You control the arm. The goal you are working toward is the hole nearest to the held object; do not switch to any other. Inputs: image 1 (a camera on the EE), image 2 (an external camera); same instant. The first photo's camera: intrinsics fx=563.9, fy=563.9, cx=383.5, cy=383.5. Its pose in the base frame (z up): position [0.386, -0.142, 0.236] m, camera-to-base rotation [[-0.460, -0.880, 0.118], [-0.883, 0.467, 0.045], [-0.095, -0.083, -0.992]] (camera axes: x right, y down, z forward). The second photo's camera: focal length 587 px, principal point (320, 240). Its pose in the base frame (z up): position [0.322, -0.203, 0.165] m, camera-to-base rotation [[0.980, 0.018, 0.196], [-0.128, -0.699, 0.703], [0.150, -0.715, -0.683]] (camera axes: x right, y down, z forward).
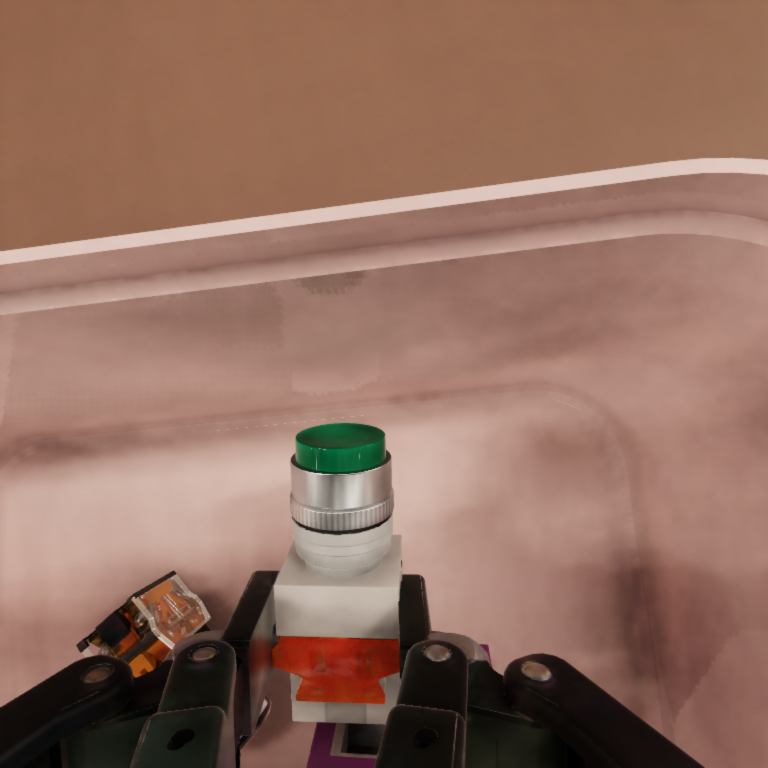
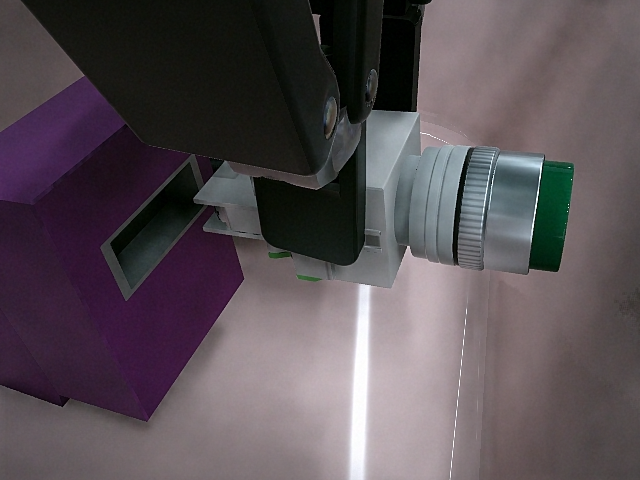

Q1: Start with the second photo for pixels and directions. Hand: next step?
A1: Move the held object 12.9 mm toward the bottom of the picture and 9.4 mm nearer to the camera. Then slide it straight in.
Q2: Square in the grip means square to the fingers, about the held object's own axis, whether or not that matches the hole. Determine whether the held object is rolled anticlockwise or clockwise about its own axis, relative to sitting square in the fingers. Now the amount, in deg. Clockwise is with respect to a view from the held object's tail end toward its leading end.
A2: 3.2° clockwise
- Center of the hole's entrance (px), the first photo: (402, 735)
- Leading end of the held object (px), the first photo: (348, 709)
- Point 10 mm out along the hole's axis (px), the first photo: (402, 706)
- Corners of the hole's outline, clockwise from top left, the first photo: (347, 712), (459, 719), (462, 760), (340, 752)
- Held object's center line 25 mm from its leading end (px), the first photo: (345, 632)
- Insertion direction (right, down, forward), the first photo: [0.00, 0.98, 0.21]
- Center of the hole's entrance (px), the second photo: (161, 222)
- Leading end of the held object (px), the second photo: (226, 180)
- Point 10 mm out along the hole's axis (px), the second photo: (195, 227)
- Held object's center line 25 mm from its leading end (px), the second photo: (315, 190)
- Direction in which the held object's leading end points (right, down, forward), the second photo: [-0.93, -0.13, 0.35]
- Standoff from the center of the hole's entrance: 11.4 mm
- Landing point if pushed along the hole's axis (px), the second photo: (189, 176)
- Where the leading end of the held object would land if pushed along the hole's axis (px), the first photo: (348, 743)
